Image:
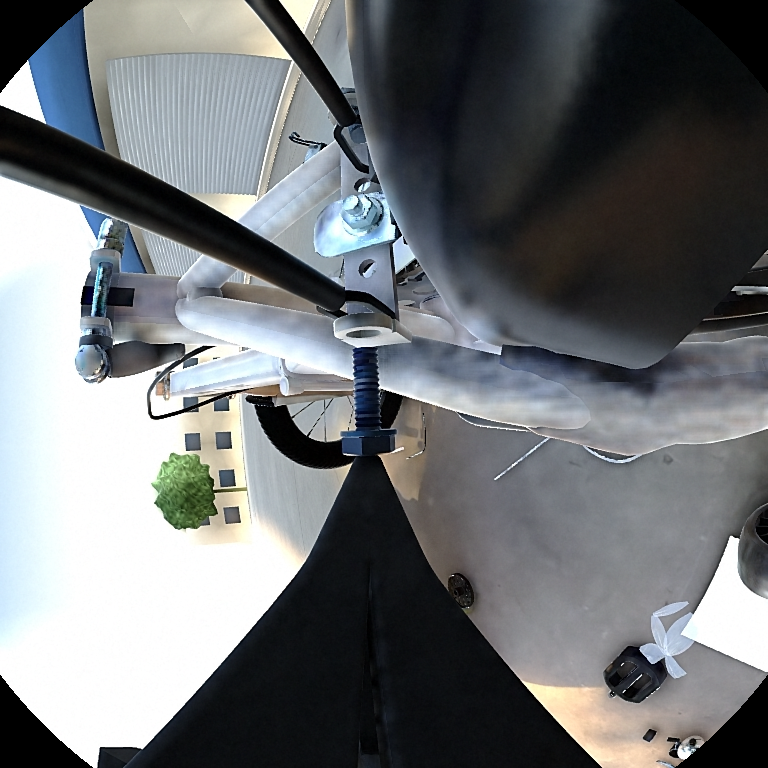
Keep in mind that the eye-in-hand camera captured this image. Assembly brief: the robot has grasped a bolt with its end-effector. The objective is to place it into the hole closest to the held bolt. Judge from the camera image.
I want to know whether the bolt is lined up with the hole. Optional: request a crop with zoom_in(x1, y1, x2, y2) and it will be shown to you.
zoom_in(290, 310, 460, 480)
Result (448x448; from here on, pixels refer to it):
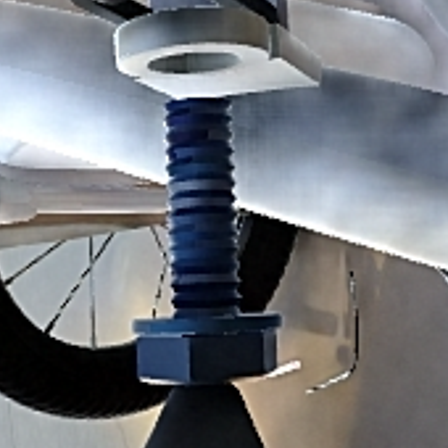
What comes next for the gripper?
Shift the bolt 3.2 mm toward the camera. Then push it straight in.
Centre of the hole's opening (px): (193,63)
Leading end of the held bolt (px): (197,105)
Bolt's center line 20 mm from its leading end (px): (208,353)
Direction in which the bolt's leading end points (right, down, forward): [-0.05, -0.99, 0.12]
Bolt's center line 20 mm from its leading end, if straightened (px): (211,353)
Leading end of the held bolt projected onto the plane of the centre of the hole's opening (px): (195,72)
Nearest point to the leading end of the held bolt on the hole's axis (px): (195,97)
